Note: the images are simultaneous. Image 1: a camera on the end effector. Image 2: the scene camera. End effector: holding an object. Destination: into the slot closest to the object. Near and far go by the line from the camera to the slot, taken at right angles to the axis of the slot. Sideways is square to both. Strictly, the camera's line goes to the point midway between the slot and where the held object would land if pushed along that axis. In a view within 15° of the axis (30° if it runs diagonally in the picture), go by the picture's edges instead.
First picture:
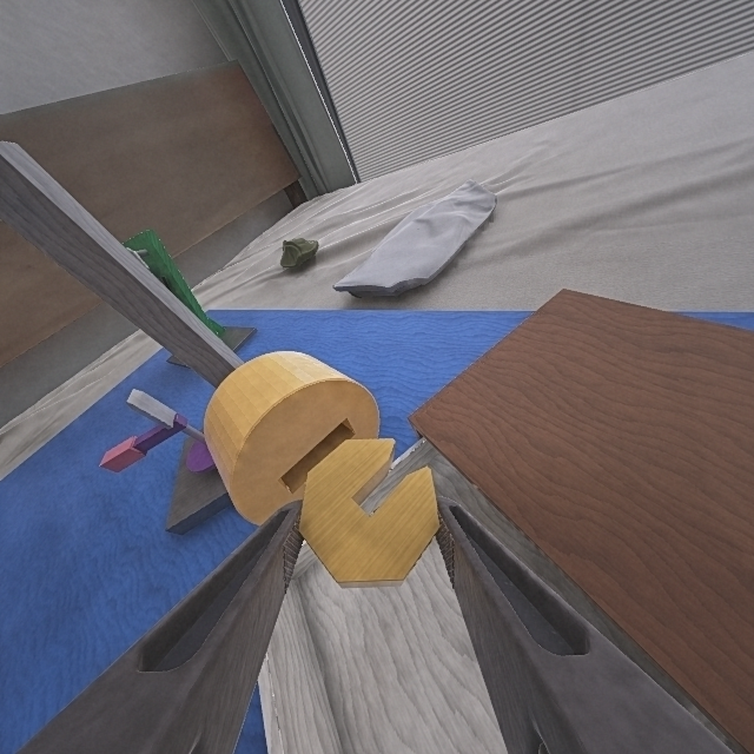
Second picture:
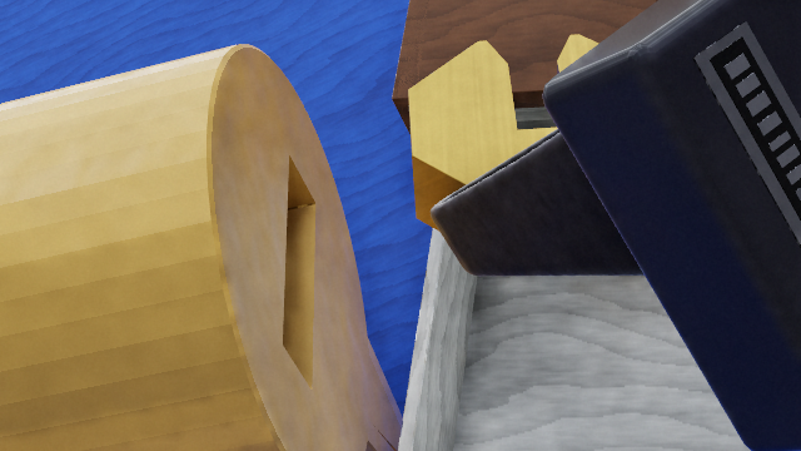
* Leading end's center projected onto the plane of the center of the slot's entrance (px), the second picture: (249, 190)
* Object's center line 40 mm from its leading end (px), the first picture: (410, 545)
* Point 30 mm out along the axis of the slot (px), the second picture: (454, 236)
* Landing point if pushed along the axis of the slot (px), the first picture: (295, 428)
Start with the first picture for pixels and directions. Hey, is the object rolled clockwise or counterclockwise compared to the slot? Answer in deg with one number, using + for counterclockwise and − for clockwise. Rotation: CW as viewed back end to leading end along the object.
-8
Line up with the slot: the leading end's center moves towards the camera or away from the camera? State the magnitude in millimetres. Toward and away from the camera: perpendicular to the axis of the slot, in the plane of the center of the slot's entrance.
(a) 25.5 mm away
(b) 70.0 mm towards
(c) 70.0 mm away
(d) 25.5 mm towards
a
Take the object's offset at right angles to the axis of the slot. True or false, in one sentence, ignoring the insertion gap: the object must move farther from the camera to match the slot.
True, it must move farther from the camera.
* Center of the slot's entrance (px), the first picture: (320, 454)
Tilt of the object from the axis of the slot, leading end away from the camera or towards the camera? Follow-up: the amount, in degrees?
Towards, 14°
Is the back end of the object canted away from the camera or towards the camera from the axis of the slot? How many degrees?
Away, 14°
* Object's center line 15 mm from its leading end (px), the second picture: (499, 147)
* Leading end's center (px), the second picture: (411, 153)
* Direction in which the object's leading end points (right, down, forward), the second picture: [-1.00, 0.07, 0.02]
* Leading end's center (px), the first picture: (329, 463)
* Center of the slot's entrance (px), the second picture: (300, 268)
